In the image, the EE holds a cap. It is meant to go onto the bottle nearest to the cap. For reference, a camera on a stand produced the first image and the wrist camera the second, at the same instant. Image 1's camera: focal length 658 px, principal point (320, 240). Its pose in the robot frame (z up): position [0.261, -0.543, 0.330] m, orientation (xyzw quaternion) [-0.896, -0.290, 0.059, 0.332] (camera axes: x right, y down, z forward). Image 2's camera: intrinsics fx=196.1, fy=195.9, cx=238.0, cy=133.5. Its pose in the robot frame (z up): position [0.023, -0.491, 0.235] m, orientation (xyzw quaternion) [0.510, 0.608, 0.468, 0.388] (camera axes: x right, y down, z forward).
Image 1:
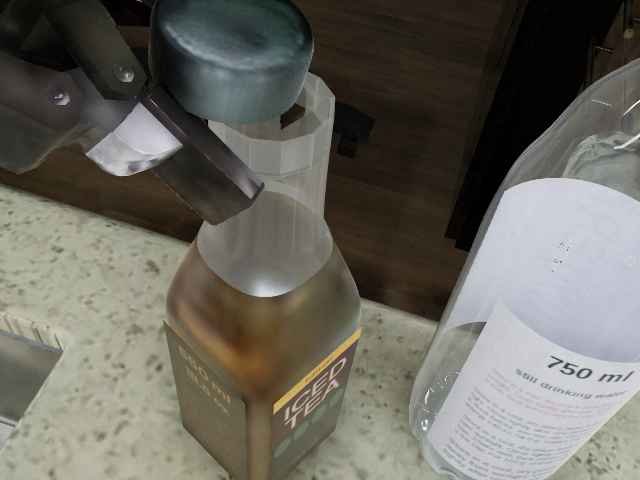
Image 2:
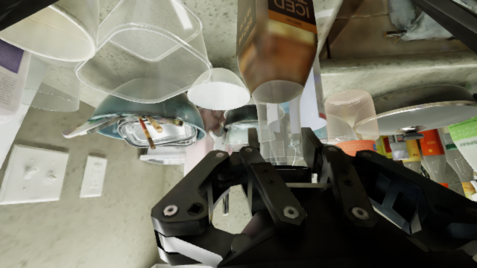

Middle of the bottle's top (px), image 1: (272, 101)
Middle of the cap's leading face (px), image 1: (226, 69)
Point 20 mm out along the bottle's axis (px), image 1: (274, 38)
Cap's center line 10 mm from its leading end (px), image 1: (232, 39)
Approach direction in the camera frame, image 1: [-0.09, 0.63, 0.77]
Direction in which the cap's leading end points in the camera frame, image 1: [-0.25, 0.55, 0.79]
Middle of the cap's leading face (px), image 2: (282, 166)
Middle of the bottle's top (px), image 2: (281, 159)
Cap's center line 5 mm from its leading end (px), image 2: (283, 173)
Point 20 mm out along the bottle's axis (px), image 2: (283, 184)
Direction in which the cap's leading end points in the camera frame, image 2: [-0.01, -1.00, 0.08]
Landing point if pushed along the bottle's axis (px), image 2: (282, 157)
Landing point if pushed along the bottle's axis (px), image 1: (227, 91)
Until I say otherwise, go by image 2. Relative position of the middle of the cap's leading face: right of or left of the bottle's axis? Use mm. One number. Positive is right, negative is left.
0.5
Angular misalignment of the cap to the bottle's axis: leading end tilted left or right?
Right
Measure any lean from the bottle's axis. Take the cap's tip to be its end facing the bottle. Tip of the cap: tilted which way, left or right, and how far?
2.2° to the right
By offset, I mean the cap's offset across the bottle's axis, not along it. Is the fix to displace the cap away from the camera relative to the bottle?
Yes
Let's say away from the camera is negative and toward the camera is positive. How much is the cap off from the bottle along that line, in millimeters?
+12.9 mm
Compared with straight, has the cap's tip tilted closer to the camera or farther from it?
Closer to the camera.
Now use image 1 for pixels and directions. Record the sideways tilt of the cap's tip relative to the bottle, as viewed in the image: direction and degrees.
Left, 9.1°
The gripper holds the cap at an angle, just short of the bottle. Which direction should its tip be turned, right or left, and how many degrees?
Right, 9.1 degrees
